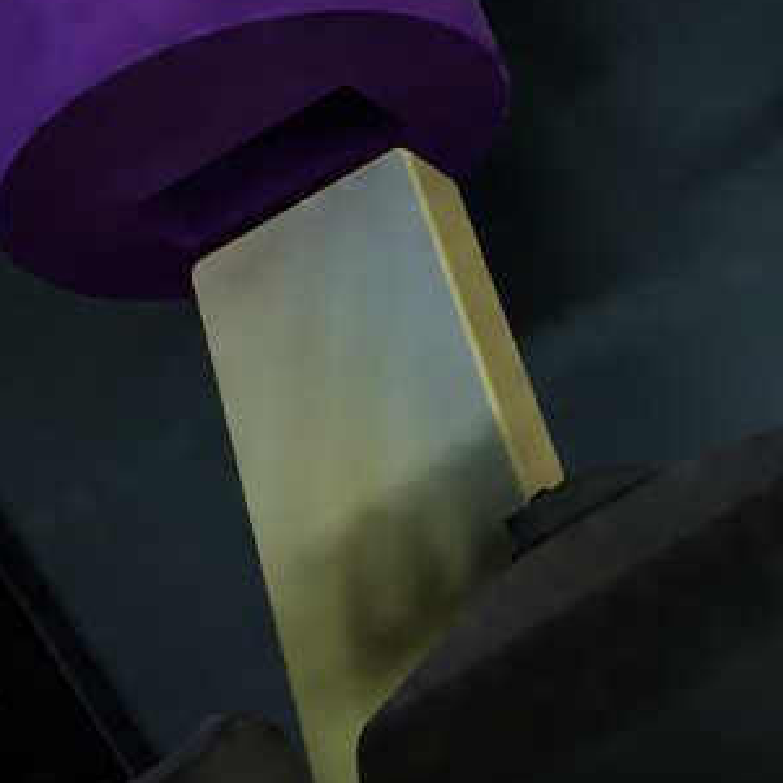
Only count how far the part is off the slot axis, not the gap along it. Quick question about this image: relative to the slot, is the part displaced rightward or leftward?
It's displaced rightward.
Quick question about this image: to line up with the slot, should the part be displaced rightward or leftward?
It should be displaced leftward.
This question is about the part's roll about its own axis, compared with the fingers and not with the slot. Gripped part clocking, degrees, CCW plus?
+5°
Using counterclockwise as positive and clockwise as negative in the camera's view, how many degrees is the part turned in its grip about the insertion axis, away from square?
+5°
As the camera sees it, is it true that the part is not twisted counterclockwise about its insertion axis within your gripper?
No
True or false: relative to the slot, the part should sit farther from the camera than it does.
False
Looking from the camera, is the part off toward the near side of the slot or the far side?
Far side
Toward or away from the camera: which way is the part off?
Away from the camera
